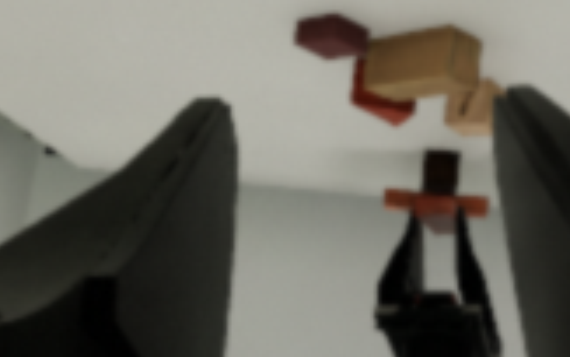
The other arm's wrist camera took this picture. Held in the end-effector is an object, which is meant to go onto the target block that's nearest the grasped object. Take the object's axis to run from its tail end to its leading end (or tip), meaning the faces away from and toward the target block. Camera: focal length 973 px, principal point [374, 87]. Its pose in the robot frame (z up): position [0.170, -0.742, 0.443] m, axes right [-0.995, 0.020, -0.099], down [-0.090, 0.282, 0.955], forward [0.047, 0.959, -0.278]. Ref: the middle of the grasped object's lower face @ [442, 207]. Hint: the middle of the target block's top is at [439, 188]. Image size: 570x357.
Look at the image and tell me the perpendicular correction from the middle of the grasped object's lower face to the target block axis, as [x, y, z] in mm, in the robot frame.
[3.8, -3.5, 0.0]

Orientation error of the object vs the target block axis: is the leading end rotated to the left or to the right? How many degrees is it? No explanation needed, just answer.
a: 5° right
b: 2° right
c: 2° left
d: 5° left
d

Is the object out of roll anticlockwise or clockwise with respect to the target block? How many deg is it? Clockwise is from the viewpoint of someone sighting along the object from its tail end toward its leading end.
Anticlockwise, 13°

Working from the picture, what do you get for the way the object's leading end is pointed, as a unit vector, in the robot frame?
[0.09, 0.04, -1.00]

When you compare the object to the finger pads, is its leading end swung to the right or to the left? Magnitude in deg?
Can't tell exactly from this view: probably between 21° left and 26° right. A closer look or another angle would help.

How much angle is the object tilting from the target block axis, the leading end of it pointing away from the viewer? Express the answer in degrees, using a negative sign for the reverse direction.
2

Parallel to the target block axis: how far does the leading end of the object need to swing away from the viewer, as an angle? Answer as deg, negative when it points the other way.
-2
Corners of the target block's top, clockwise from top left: [422, 183], [458, 186], [455, 193], [420, 190]
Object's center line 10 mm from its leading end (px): [442, 219]
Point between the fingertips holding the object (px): [439, 216]
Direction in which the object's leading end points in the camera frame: [0.01, -0.95, 0.32]
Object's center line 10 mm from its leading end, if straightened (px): [441, 219]
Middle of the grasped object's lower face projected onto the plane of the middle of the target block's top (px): [443, 189]
